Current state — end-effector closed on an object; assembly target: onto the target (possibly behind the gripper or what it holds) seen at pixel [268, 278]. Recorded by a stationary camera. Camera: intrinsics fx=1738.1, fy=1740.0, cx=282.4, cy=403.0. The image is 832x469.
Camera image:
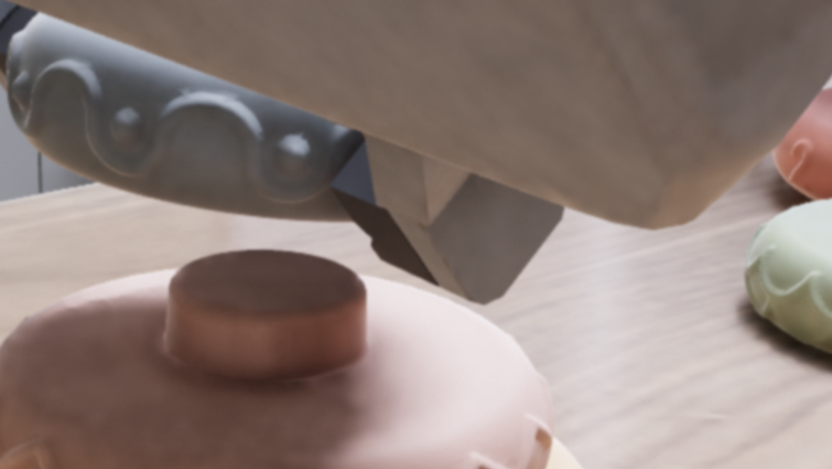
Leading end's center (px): (243, 167)
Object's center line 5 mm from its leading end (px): (248, 128)
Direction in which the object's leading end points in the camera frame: [-0.14, 0.93, 0.34]
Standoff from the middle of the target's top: 14.4 mm
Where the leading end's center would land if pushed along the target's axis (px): (241, 274)

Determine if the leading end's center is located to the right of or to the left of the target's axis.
Left

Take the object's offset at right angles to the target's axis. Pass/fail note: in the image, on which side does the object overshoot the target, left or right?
Left

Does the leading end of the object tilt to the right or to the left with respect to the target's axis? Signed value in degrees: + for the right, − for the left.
-6

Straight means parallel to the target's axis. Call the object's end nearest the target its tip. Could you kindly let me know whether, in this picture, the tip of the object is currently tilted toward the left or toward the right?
The tip is tilted toward the left.

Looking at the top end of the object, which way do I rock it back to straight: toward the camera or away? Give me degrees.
Toward the camera, 4°
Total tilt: 7°
